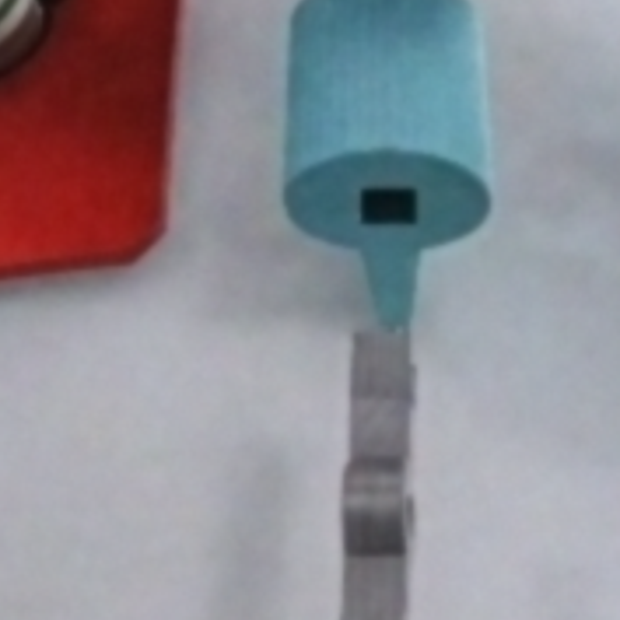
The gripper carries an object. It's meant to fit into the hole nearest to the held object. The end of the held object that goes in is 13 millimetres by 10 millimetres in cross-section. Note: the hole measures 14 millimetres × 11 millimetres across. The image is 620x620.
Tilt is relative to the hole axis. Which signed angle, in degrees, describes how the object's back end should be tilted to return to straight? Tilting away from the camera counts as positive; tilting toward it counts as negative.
+13°
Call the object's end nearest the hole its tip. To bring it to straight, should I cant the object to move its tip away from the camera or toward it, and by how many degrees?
Tip toward the camera, 13°
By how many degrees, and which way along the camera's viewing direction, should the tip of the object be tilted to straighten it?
13° toward the camera
